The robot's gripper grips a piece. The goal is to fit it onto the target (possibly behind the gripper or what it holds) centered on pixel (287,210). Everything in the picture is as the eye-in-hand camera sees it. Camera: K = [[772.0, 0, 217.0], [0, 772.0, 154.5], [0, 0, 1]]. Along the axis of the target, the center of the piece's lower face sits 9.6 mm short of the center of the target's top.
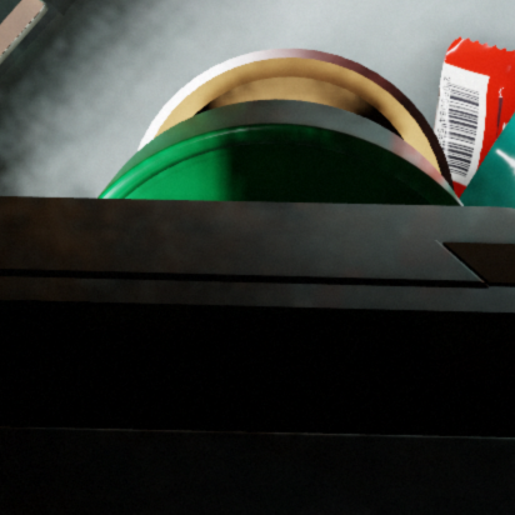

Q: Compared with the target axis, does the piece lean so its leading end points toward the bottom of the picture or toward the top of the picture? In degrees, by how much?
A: Can't tell exactly from this view: probably between 49° up and 25° down. A closer look or another angle would help.

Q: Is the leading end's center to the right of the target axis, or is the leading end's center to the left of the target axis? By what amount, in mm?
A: Left, 2.1 mm

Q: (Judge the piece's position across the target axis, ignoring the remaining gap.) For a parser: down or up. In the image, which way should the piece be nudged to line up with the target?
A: up

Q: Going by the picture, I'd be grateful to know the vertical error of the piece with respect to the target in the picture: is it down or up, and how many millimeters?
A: Down, 14.9 mm
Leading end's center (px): (276, 300)
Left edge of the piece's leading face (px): (77, 298)
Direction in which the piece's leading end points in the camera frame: [0.09, -0.21, 0.97]
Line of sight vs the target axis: 1°
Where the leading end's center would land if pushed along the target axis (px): (276, 294)
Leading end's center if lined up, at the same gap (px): (288, 209)
